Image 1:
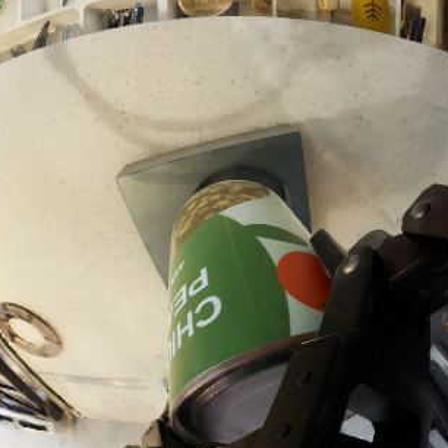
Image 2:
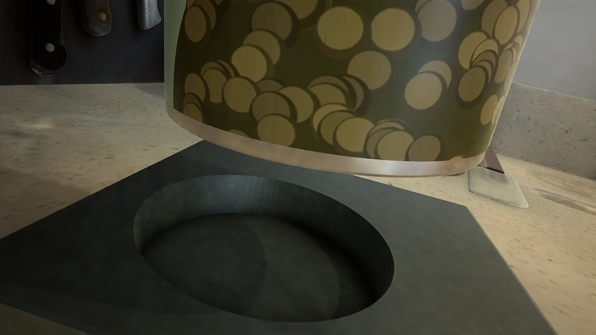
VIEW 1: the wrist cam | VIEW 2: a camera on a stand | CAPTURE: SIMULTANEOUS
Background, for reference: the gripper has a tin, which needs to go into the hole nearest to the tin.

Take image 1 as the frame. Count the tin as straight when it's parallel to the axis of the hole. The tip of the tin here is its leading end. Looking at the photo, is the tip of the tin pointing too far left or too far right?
It's pointing too far left.
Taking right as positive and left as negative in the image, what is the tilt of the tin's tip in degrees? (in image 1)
-4°
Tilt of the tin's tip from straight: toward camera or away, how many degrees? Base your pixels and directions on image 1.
Away, 3°
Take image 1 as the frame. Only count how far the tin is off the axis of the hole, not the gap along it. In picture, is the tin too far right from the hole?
No
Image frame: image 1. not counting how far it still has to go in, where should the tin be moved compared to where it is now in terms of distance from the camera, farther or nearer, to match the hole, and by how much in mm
farther, 4.7 mm
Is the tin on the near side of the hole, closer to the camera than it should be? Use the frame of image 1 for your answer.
Yes
